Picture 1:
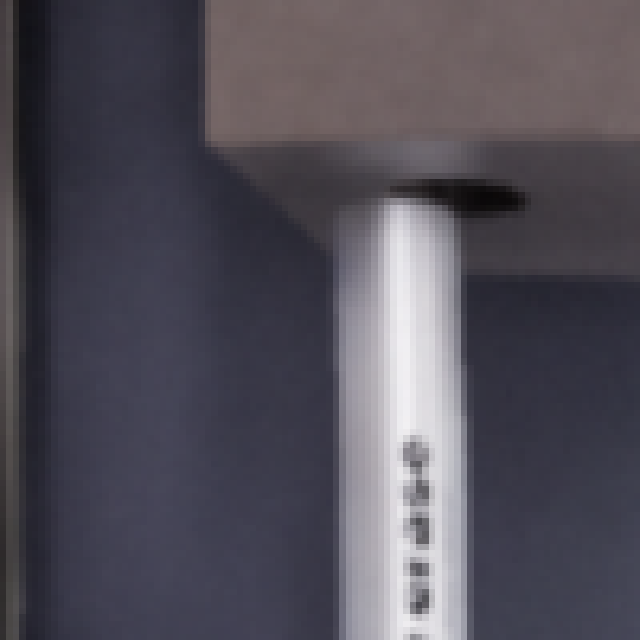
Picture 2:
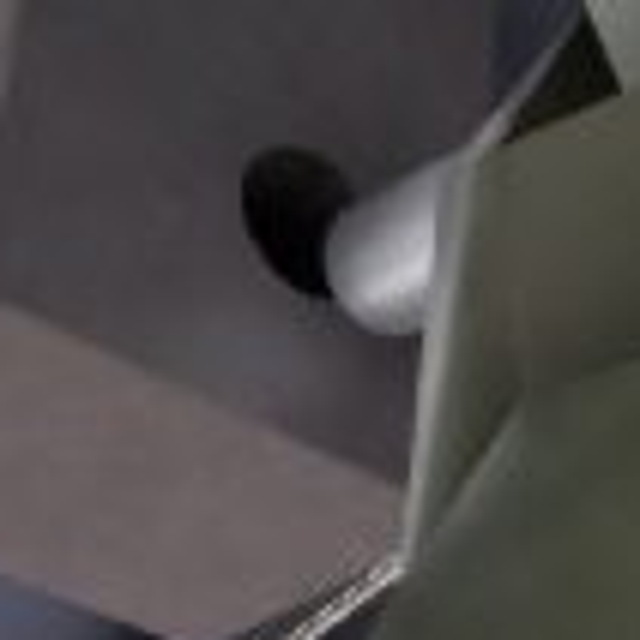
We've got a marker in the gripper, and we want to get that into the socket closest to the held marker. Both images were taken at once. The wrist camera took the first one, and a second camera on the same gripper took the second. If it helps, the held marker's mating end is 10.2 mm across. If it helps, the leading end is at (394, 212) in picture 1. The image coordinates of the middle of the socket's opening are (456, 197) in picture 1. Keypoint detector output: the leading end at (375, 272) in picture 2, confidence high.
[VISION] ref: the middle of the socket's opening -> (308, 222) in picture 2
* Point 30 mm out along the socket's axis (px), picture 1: (452, 535)
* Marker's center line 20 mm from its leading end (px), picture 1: (401, 435)
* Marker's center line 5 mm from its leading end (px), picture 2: (420, 249)
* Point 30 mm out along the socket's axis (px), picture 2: (608, 53)
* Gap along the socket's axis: 2 mm
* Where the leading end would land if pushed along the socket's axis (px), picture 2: (354, 284)
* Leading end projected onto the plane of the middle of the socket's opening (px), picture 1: (394, 188)
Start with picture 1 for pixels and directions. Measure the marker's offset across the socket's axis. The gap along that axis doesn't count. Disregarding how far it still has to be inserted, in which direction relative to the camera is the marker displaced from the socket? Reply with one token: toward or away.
toward
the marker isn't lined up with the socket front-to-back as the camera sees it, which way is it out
forward, toward the camera
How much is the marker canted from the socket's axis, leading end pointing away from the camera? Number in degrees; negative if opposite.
6
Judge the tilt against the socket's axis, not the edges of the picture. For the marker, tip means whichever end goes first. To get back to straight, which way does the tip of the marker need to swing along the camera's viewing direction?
Toward the camera
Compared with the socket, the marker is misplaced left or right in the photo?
Left
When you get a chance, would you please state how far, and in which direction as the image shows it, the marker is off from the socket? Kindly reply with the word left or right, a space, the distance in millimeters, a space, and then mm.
left 5 mm
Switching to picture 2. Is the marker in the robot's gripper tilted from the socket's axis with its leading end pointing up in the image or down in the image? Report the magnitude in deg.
1 degree up
